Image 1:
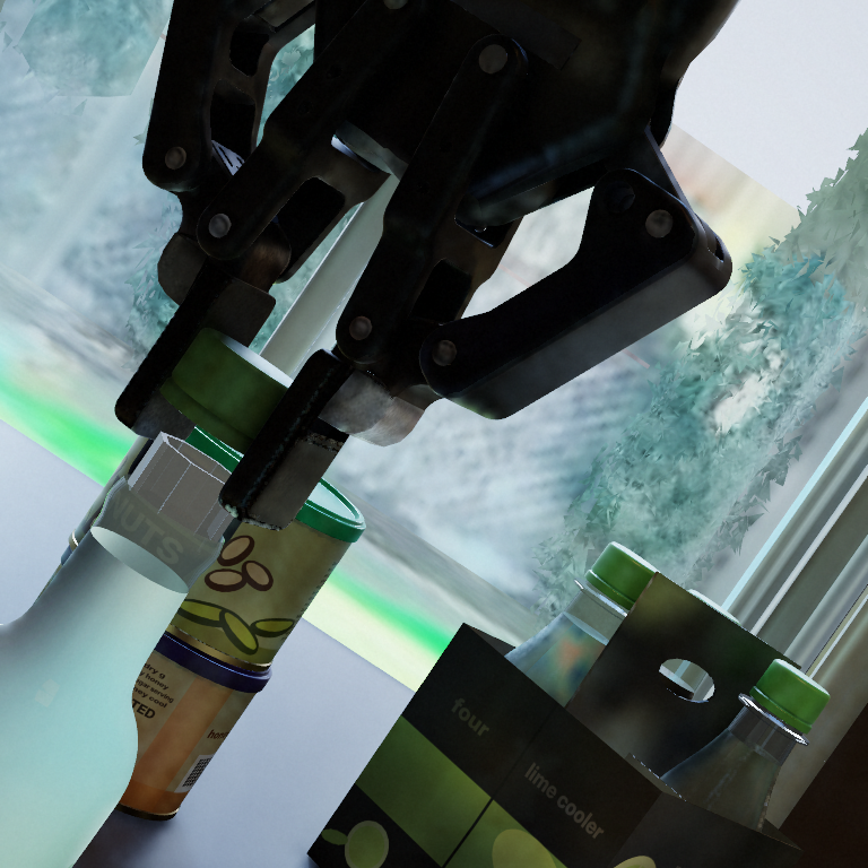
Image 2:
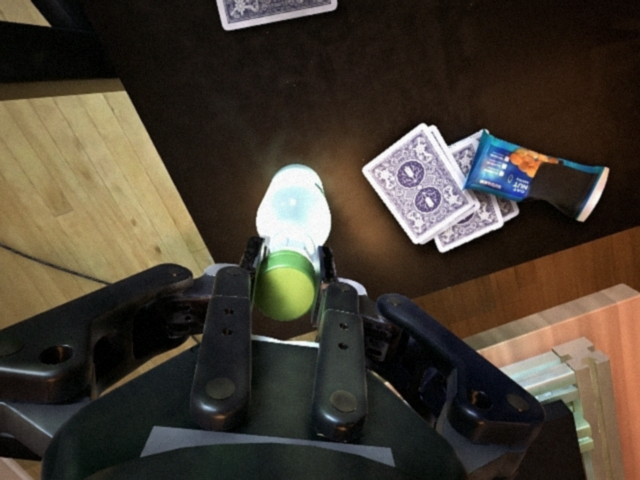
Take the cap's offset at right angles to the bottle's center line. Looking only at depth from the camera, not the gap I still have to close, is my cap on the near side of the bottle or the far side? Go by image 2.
It's on the far side.
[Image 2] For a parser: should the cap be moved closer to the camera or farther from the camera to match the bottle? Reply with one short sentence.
It should be moved closer to the camera.
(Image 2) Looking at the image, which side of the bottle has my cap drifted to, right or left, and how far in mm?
Left, 1.6 mm
